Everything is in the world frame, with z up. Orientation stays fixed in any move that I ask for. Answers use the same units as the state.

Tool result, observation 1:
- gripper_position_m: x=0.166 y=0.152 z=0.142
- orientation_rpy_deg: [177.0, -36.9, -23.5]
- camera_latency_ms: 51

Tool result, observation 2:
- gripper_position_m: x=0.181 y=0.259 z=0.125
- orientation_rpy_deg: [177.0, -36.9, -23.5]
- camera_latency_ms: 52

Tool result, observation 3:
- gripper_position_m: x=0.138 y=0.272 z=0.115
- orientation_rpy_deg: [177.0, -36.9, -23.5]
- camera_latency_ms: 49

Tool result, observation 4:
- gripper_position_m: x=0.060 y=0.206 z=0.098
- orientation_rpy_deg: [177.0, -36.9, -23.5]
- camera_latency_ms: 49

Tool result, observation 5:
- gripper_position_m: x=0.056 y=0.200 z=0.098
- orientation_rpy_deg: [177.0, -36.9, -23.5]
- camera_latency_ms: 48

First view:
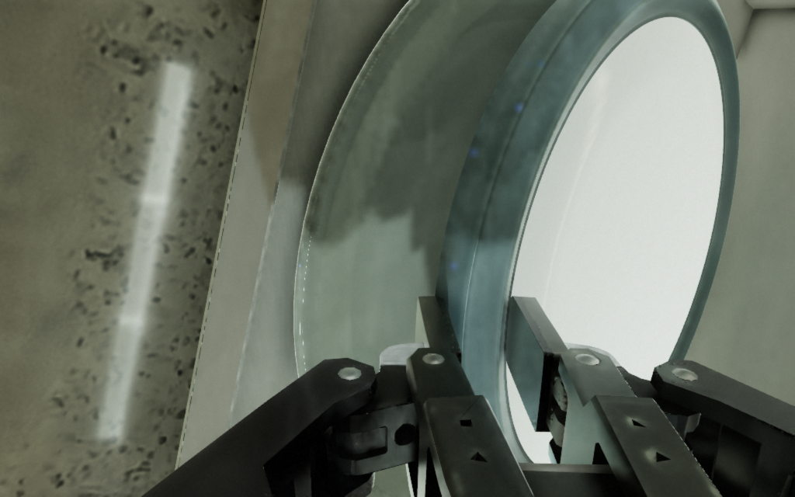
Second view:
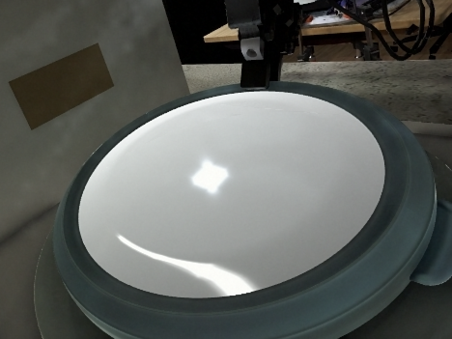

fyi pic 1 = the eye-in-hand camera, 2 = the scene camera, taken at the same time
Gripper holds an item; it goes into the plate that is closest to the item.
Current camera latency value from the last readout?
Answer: 48 ms

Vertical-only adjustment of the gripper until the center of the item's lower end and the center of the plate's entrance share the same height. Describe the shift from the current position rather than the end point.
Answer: x=0.000 y=0.000 z=-0.020

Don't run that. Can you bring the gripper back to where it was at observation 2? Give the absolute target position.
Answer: x=0.181 y=0.259 z=0.125
